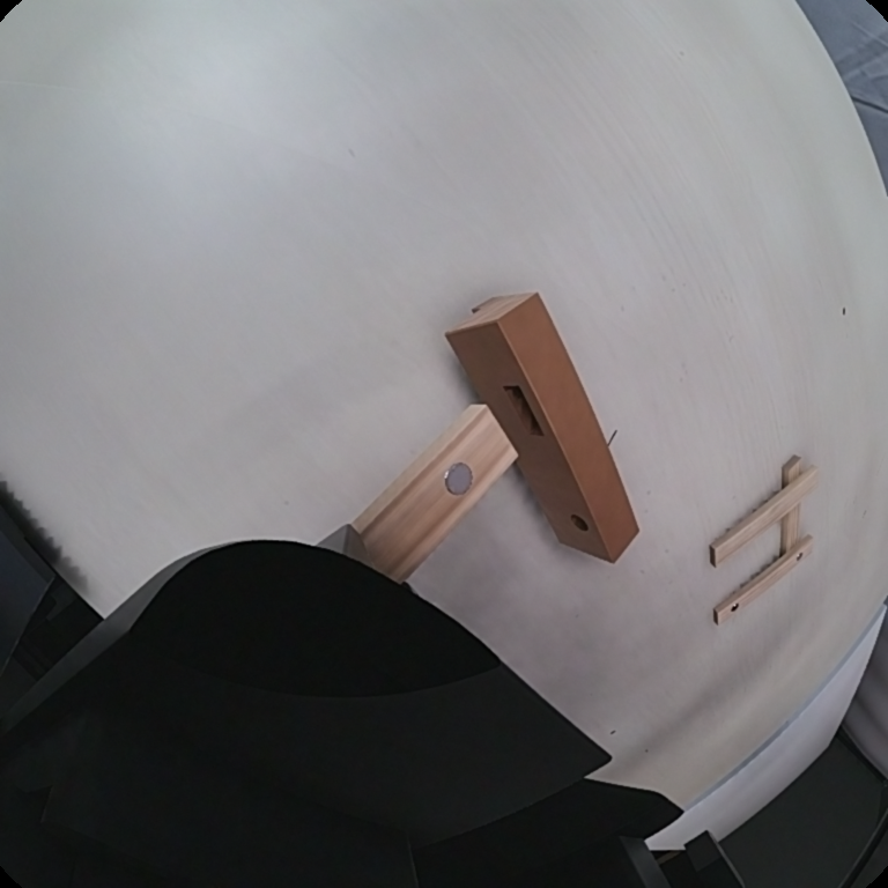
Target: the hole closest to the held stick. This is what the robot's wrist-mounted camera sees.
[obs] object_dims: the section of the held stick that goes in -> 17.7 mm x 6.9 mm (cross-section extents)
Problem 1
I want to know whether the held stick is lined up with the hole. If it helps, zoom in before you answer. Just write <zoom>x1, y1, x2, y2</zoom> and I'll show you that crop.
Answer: <zoom>290, 260, 660, 630</zoom>
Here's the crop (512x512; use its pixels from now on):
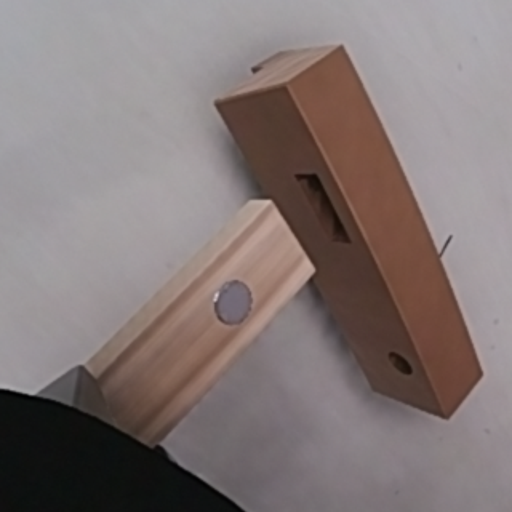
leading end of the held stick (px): (283, 235)
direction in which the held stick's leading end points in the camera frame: [0.66, -0.66, 0.36]
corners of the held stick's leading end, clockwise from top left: (249, 199), (271, 198), (316, 270), (294, 267)
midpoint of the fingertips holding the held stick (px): (93, 423)
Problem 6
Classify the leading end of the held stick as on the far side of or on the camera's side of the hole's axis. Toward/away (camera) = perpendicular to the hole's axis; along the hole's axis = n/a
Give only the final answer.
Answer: camera's side
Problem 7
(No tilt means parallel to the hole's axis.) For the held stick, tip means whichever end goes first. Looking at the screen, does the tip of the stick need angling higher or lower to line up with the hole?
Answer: Lower
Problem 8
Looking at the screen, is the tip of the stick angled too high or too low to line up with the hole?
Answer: Too high
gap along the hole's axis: 19 mm
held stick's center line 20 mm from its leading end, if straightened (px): (207, 301)
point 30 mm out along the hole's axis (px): (229, 291)
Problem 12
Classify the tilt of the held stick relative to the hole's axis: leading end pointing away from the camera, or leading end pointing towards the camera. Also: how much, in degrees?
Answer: 2 deg away
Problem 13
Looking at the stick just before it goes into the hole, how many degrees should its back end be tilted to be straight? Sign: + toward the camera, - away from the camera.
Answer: -2°
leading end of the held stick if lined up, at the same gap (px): (265, 260)
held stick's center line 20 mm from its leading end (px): (215, 308)
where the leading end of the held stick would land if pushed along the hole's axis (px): (347, 179)
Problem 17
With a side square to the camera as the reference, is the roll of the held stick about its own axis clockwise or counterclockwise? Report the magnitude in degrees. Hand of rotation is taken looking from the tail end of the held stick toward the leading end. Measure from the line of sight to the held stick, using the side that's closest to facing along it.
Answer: 29 deg clockwise
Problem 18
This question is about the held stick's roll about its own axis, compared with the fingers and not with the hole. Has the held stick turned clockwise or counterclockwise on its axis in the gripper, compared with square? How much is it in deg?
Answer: 0 deg
